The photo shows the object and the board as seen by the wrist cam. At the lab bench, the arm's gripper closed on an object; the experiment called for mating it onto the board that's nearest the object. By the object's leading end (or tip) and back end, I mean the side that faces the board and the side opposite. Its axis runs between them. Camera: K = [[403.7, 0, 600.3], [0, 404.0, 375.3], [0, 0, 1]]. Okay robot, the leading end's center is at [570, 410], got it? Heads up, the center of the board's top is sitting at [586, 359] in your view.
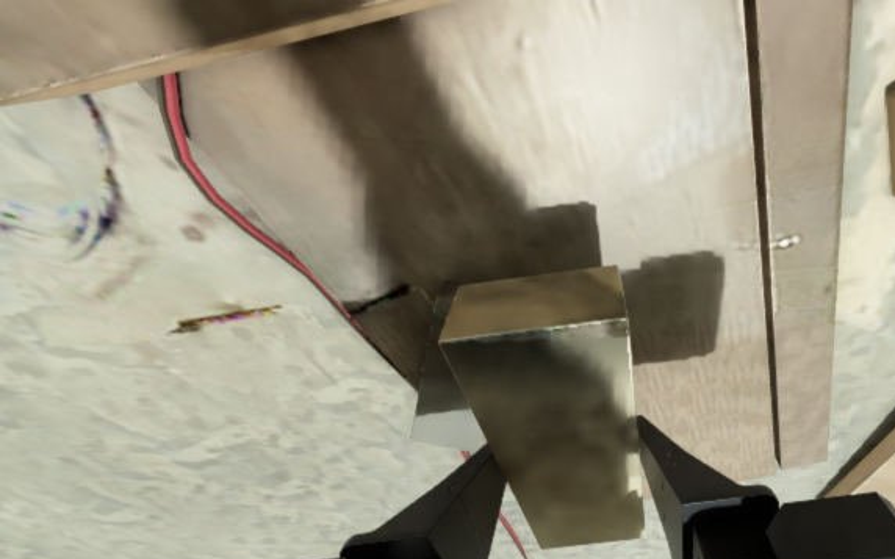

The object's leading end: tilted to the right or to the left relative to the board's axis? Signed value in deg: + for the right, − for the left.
1

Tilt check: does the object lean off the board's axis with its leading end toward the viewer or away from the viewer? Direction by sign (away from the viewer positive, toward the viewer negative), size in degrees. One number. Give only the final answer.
-2

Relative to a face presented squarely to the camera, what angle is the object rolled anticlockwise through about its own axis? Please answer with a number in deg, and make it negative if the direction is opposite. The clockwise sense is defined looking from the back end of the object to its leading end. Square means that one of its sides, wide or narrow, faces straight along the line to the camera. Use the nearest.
9

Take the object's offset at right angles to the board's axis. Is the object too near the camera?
Yes

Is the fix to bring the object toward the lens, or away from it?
Away from the lens, 10 mm.

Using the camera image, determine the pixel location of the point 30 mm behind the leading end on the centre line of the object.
[571, 461]

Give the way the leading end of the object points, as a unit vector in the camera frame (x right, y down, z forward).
[-0.06, -0.68, 0.73]

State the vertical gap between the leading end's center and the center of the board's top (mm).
51 mm

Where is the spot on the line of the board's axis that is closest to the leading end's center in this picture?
[591, 422]
